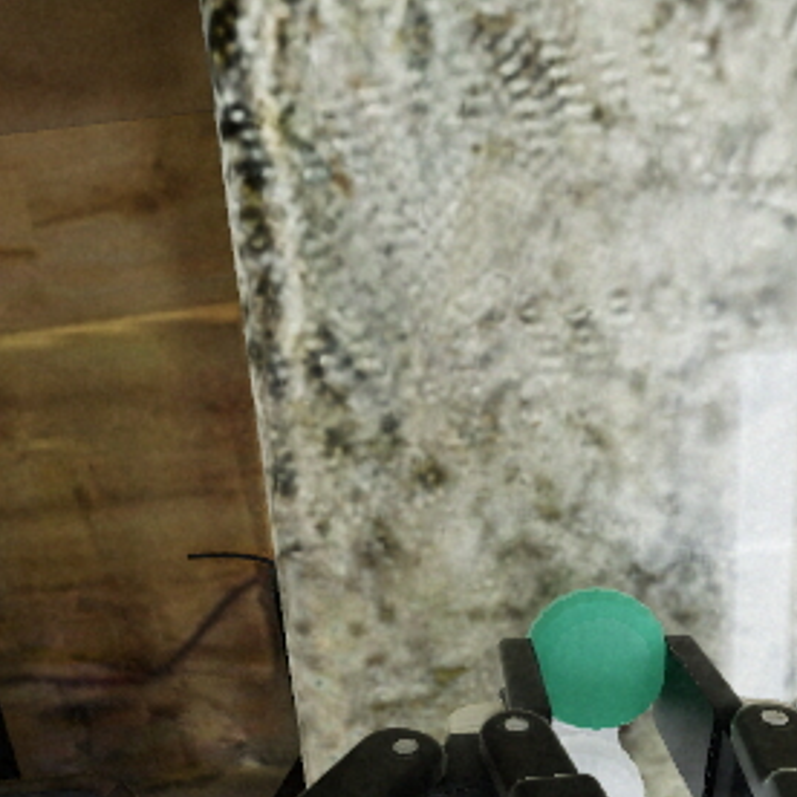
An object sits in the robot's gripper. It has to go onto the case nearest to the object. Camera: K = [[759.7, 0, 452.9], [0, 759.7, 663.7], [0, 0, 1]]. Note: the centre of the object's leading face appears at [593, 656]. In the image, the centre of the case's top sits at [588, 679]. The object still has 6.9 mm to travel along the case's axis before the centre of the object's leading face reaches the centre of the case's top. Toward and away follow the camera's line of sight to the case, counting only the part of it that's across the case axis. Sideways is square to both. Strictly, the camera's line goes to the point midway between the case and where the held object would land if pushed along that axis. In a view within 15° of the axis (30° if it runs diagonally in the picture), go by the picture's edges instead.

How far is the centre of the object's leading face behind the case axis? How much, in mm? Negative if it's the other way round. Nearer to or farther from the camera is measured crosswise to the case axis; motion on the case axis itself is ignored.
-7.2
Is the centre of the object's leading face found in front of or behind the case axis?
In front
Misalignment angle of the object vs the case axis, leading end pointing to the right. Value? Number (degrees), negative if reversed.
-1
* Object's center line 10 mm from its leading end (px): [599, 668]
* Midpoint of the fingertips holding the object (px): [592, 673]
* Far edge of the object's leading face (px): [617, 717]
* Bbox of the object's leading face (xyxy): [522, 585, 665, 722]
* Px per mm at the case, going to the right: 4.3
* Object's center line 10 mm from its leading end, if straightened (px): [598, 668]
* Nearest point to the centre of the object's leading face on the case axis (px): [592, 688]
